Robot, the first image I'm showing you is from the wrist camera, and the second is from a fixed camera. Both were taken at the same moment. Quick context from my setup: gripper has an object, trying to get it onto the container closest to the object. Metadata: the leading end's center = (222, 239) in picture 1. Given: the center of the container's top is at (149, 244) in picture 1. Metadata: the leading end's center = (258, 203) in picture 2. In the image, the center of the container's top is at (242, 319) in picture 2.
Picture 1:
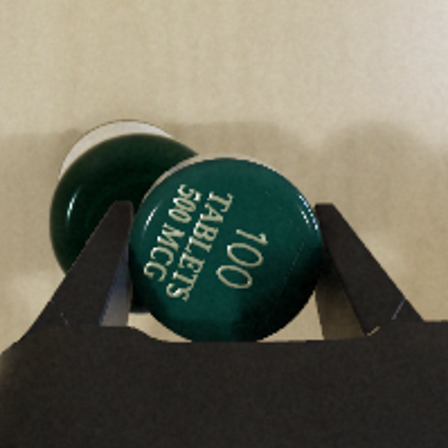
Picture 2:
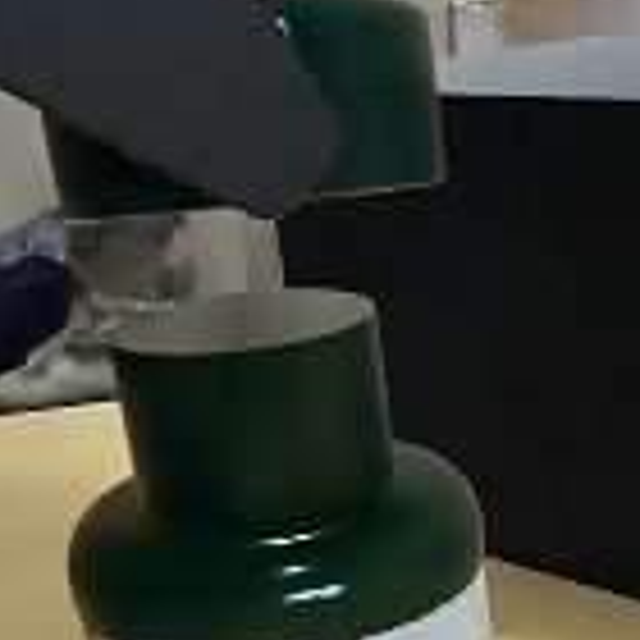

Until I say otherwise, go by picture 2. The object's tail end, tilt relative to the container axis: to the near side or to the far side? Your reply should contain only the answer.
far side
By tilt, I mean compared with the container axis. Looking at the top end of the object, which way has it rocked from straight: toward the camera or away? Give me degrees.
Away from the camera, 8°
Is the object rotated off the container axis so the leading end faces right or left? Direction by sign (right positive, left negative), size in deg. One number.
0
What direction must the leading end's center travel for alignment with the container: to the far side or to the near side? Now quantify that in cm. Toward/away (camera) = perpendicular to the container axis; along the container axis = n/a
1.53 cm to the far side
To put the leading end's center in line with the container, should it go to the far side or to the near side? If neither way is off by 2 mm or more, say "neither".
far side
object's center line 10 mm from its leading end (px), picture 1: (224, 248)
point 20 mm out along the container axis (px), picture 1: (156, 263)
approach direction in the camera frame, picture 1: [-0.20, 0.08, 0.98]
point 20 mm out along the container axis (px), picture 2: (213, 139)
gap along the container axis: 1.50 cm
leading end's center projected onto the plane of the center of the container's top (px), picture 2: (280, 345)
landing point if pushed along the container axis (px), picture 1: (212, 227)
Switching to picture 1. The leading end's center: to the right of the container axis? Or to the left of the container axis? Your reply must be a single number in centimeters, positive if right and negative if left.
1.53
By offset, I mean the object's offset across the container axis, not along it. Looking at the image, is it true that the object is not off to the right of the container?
No
